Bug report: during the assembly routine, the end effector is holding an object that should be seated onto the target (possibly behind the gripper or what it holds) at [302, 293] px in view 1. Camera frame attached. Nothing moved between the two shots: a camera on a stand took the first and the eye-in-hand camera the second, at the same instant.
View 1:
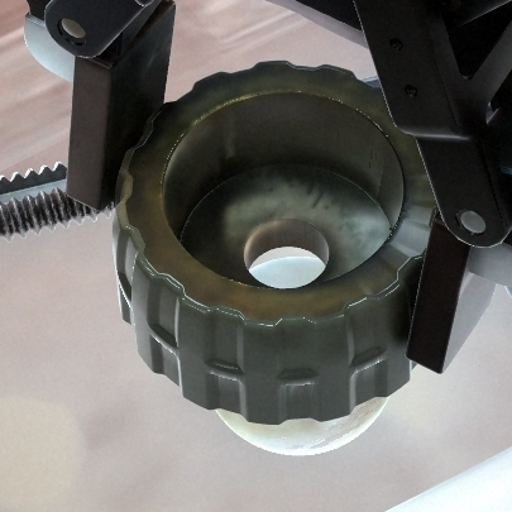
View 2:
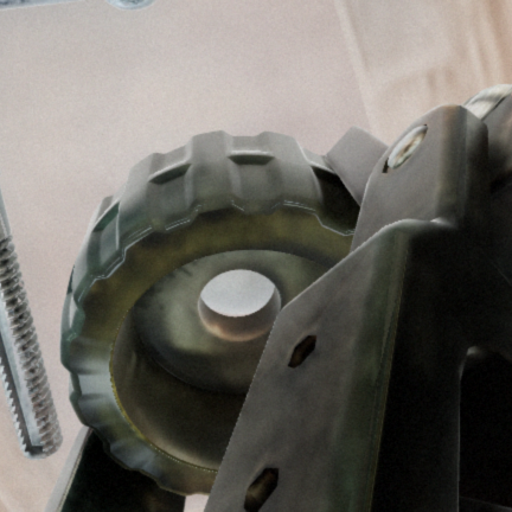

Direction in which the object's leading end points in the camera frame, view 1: [0.02, 0.54, 0.84]
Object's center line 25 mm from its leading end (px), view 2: (245, 355)
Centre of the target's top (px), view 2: (236, 261)
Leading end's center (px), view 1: (287, 284)
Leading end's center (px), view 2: (236, 281)

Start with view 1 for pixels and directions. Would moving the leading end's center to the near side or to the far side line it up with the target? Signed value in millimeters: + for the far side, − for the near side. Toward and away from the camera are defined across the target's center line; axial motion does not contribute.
1

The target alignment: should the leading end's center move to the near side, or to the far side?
Far side

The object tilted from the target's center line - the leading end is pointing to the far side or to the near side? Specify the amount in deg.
Far side, 6°

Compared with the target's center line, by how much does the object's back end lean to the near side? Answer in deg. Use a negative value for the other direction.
6
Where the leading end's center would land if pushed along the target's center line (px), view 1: (287, 295)

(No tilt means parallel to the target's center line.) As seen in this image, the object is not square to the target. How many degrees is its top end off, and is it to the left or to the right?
3 degrees, to the left
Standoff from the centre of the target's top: 3 mm
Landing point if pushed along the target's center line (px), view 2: (236, 274)
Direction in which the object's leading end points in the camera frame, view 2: [-0.01, -0.44, 0.90]
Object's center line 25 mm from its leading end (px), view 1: (283, 203)
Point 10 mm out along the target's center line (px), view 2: (235, 282)
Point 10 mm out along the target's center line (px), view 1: (304, 257)

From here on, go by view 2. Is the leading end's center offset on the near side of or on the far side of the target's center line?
Far side

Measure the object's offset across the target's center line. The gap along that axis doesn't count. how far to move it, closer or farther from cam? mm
closer, 3 mm

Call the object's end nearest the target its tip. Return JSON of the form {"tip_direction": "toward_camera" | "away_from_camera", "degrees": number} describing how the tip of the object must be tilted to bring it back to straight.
{"tip_direction": "away_from_camera", "degrees": 4}

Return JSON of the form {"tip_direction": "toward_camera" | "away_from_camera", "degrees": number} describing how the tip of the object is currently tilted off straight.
{"tip_direction": "toward_camera", "degrees": 4}
